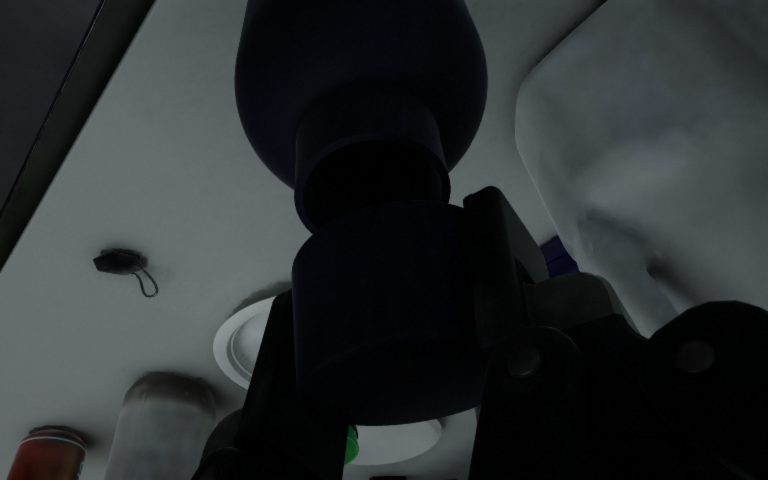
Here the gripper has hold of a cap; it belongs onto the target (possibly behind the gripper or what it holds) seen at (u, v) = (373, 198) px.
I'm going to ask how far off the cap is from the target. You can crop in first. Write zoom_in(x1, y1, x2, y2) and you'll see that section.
zoom_in(60, 0, 510, 450)
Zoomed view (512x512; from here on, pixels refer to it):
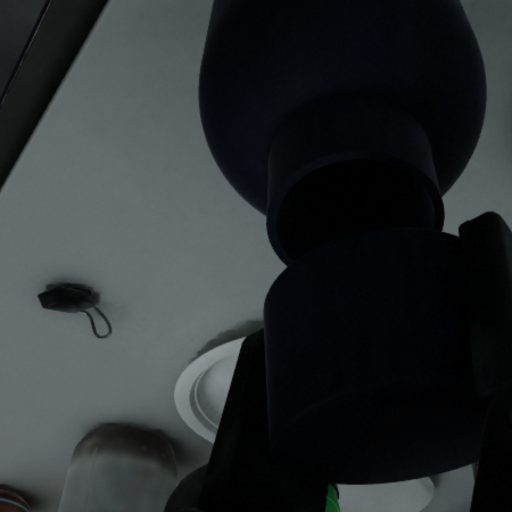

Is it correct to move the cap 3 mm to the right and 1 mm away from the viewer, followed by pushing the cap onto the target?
Not yet. That move goes the wrong way. Swing the cap's back end 2 degrees to the left and 9 degrees toward the viewer, pivoting on its leading end. Move the cap 3 mm to the left and 1 mm away from the viewer. Then guide it straight on.
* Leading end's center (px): (381, 301)
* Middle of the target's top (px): (356, 226)
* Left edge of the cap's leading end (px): (264, 319)
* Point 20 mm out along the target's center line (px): (363, 298)
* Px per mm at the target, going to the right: 4.9
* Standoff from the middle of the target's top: 22 mm
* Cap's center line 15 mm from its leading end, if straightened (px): (390, 368)
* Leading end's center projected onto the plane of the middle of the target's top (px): (371, 222)
